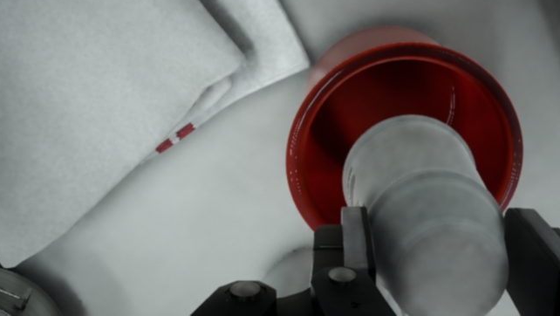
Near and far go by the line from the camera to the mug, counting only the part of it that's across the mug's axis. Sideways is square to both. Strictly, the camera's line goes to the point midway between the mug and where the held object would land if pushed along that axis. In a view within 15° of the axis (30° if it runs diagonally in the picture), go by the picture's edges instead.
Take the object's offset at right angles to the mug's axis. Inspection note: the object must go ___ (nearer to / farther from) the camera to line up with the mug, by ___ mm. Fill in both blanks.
Farther from, 4.8 mm

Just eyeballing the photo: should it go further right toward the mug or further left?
It should go further right.

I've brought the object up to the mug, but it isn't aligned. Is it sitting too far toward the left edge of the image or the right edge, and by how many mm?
The left edge, 0.6 mm

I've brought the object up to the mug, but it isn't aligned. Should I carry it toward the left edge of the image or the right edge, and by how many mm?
The right edge, 0.6 mm

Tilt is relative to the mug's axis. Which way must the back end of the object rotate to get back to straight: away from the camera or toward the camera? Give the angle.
Away from the camera, 4.3°
